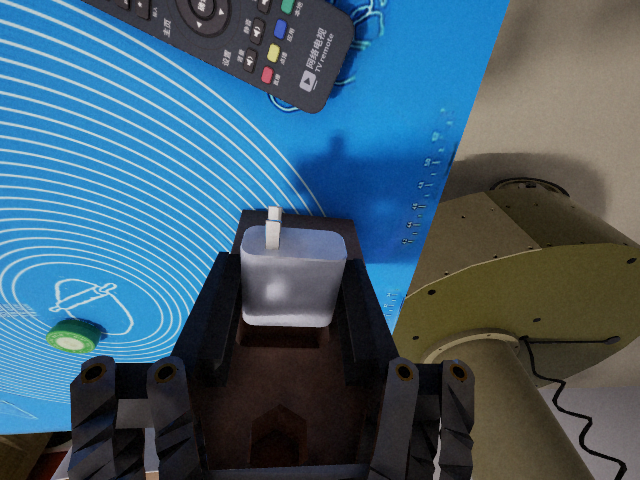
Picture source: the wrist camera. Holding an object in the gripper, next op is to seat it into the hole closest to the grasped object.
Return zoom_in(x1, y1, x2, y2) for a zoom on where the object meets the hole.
zoom_in(210, 170, 420, 380)
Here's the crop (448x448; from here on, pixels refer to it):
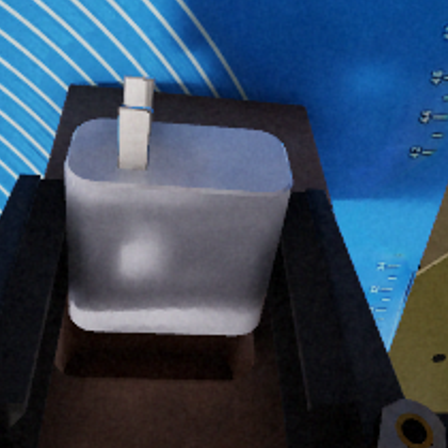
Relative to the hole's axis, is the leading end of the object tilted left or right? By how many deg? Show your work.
Leading end at x=167, y=294
50 mm back along its center line: x=183, y=134
If it were straight, that would be at x=187, y=145
The difference has a component of 5.3 px left
At about 4.76 px/mm, that's 5.3 / 4.76 = 1.1 mm
Its tail end leans asin(1.1 / 50) = 1° that way, so its leading end points right
So: Right, 1 deg
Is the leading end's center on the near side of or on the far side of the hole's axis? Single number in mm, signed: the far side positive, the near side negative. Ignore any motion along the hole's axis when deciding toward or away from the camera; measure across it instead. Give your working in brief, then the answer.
Leading end at x=167, y=294, hole at x=157, y=330
Gap along the axis ≈ 1.8 mm
Pushed straight in, it lands at x=166, y=298
Its miss has a component of 33.2 px to the far side
Scale that way ≈ 3.32 px/mm
Offset = 33.2 / 3.32 = 10.0 mm
So: 10.0
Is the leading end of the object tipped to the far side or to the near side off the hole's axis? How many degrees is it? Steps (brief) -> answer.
Leading end at x=167, y=294
50 mm back along its center line: x=183, y=134
If it were straight, that would be at x=187, y=145
The difference has a component of 11.1 px to the far side
At about 2.93 px/mm, that's 11.1 / 2.93 = 3.8 mm
Its tail end leans asin(3.8 / 50) = 4° that way, so its leading end points to the near side
So: Near side, 4 deg
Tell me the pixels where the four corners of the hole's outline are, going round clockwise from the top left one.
x=64, y=284, x=248, y=292, x=257, y=381, x=46, y=376
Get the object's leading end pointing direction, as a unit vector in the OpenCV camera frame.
[-0.13, 0.82, 0.56]
